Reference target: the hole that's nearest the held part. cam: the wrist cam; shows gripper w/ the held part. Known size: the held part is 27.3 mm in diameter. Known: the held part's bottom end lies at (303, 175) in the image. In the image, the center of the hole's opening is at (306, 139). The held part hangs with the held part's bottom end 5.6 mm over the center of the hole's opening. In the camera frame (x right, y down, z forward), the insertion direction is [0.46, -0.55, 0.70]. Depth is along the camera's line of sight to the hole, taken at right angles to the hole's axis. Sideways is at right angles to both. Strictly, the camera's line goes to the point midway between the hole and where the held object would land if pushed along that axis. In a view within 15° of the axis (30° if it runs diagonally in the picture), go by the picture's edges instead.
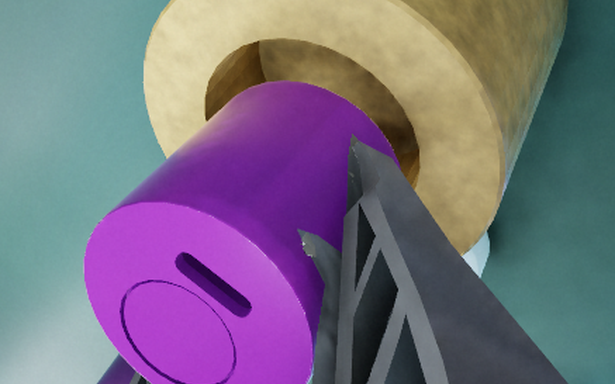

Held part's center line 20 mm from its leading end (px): (234, 261)
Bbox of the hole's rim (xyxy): [204, 39, 419, 229]
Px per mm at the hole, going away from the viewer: 5.3
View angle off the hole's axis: 44 degrees
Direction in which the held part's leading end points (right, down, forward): [0.46, -0.43, 0.78]
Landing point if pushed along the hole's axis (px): (319, 150)
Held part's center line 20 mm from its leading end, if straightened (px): (234, 279)
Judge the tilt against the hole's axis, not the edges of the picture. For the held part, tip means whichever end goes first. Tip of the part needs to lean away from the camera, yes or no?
No
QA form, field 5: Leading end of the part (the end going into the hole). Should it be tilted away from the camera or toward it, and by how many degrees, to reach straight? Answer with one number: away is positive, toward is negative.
-8°
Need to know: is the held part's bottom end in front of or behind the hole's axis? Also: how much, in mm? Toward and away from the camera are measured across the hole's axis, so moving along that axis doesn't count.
0.3 mm behind
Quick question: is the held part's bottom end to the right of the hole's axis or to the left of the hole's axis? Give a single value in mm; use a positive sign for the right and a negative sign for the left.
2.3
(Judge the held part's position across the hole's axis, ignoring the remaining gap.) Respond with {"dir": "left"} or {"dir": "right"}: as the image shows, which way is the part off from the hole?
{"dir": "right"}
